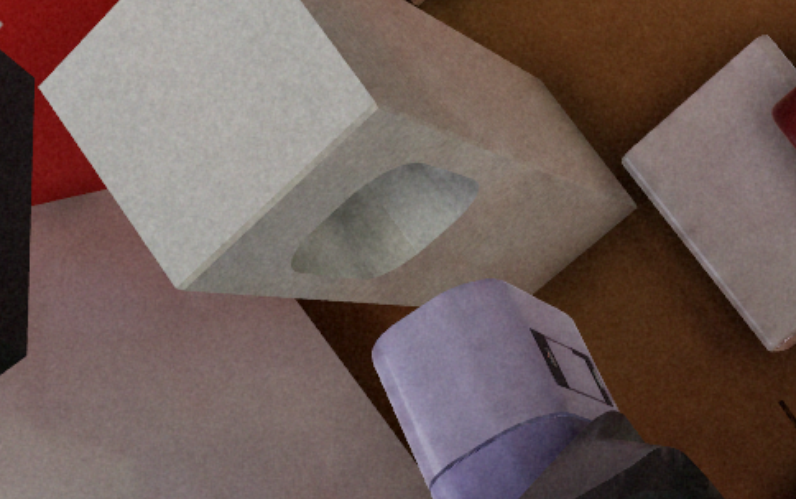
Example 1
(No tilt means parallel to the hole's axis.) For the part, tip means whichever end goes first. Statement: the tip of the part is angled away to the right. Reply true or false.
true
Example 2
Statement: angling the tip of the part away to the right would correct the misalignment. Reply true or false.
false
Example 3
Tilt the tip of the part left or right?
Left
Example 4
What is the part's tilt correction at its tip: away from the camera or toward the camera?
The tip needs 10° toward the camera.
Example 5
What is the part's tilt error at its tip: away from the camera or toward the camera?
The tip is off by 10° away from the camera.
